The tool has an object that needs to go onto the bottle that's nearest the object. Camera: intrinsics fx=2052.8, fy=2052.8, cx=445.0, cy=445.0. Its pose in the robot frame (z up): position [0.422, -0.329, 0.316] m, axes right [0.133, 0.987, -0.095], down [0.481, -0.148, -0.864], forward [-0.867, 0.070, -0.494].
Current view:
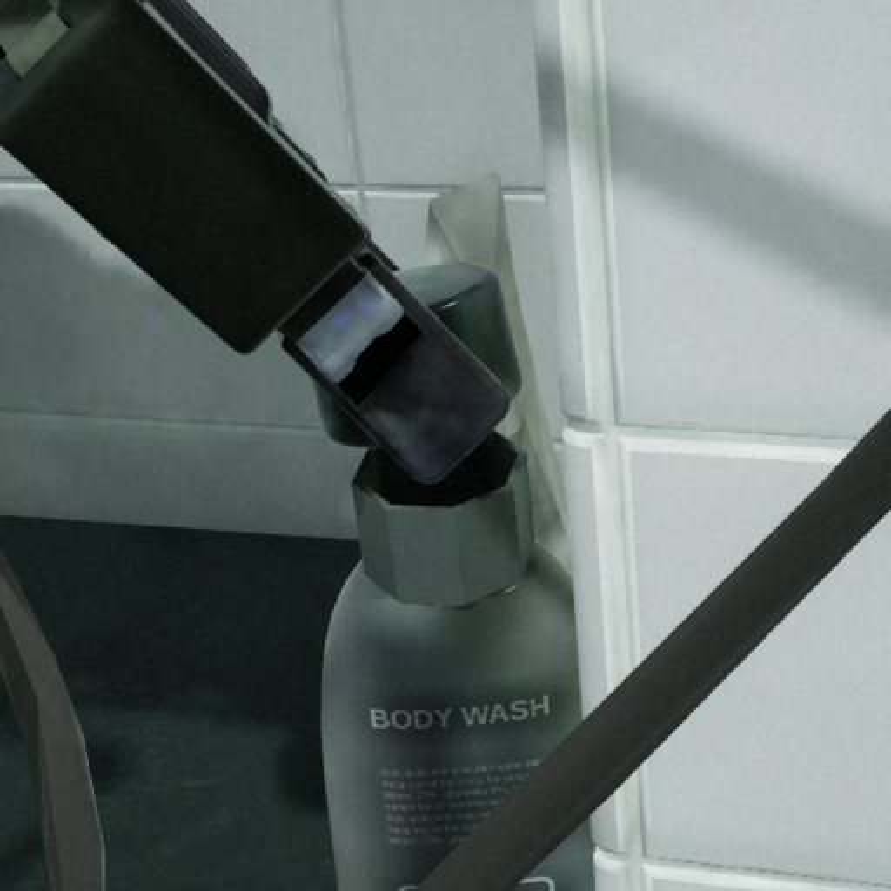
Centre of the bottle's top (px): x=438, y=465
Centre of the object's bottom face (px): x=424, y=414
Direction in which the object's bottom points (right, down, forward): [0.22, 0.92, 0.31]
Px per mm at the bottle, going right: 5.6
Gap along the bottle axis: 5.5 mm
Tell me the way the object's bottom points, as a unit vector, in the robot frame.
[0.21, 0.10, -0.97]
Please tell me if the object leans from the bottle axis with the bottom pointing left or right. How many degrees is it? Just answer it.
6.7 deg right
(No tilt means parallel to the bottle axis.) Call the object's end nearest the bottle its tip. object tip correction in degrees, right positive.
-6.7
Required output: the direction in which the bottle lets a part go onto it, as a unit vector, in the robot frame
[0.00, 0.00, -1.00]
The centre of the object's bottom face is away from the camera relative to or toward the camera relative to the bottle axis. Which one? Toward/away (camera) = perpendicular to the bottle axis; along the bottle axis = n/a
Away
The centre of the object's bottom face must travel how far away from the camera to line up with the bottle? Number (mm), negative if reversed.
-9.4
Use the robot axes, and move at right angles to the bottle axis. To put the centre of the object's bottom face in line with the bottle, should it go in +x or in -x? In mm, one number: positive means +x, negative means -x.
9.5
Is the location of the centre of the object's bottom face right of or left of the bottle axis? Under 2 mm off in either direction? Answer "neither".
neither
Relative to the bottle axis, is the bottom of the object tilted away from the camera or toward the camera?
Toward
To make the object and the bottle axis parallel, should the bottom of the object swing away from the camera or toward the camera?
Away
